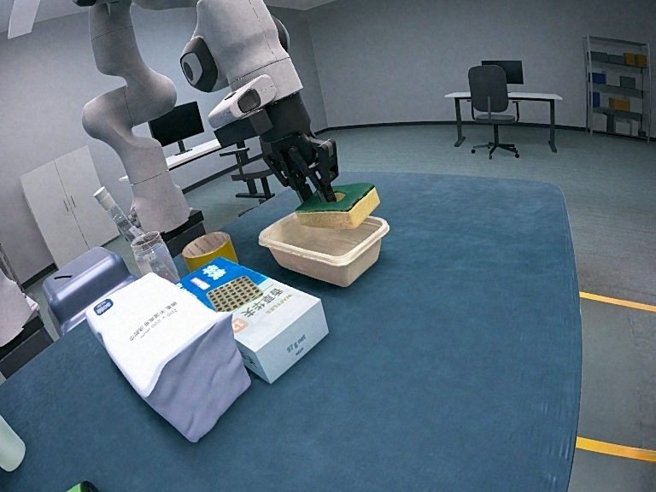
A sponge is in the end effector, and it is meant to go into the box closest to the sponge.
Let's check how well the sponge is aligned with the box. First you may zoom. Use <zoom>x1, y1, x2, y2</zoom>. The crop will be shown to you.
<zoom>250, 100, 500, 350</zoom>
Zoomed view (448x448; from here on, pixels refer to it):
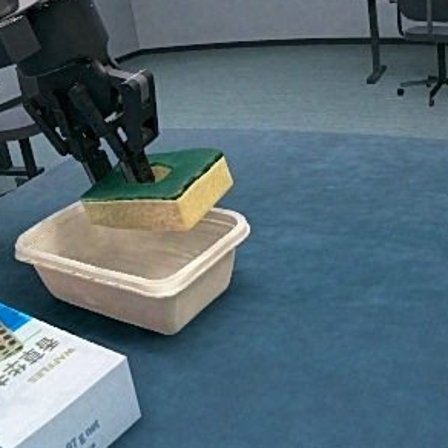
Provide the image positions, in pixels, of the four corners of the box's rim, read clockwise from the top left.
(12, 244), (99, 194), (247, 218), (162, 285)
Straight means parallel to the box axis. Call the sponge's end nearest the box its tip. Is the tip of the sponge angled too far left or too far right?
Too far right
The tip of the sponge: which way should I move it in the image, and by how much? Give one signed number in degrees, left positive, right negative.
12°
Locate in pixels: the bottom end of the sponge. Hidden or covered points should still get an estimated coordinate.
(158, 204)
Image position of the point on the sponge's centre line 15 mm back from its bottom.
(151, 189)
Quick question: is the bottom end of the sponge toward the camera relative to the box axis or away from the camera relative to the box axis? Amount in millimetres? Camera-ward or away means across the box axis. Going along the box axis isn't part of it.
Hard to tell from this view: somewhere between 7 mm toward and 6 mm away. I'd look again from closer, or from another side.
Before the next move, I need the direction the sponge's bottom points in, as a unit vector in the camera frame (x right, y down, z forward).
[0.37, 0.78, 0.50]
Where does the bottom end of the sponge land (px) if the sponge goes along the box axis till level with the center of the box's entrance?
(161, 223)
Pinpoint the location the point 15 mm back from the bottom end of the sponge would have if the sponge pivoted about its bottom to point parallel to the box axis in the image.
(155, 187)
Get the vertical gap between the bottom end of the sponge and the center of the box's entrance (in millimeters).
17
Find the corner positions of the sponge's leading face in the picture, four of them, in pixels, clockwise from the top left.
(84, 226), (136, 180), (236, 181), (187, 235)
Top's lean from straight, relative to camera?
4° toward the camera.
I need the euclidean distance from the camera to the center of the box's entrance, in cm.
47.3 cm
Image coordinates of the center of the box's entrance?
(124, 231)
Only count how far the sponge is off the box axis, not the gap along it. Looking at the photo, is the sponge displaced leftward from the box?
No
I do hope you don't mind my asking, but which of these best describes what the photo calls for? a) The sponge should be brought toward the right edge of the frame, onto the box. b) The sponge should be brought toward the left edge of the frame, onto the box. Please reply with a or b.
b
